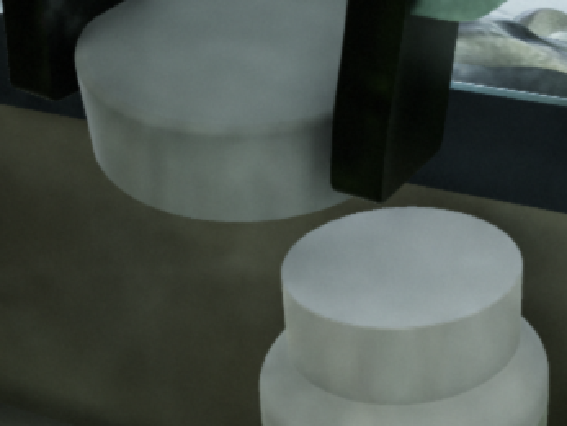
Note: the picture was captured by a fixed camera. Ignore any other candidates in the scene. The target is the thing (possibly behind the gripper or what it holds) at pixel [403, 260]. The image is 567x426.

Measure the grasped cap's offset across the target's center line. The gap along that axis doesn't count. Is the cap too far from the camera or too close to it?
Too close to the camera, by 1.7 mm.
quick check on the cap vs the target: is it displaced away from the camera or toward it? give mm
toward the camera, 1.7 mm
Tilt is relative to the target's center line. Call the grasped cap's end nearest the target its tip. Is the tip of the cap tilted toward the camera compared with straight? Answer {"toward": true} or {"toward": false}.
{"toward": false}
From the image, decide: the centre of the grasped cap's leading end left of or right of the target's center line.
Left
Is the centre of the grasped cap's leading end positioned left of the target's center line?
Yes
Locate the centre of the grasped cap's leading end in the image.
[259, 122]
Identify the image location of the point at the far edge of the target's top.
[393, 206]
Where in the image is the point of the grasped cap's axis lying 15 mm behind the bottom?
[252, 38]
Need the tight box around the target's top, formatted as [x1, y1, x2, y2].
[280, 206, 522, 327]
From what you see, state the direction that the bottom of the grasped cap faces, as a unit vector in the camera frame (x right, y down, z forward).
[-0.10, 0.80, 0.60]
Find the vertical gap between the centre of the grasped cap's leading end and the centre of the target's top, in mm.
27.5 mm
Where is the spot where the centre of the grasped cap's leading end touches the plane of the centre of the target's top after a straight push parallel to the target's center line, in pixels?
[274, 276]
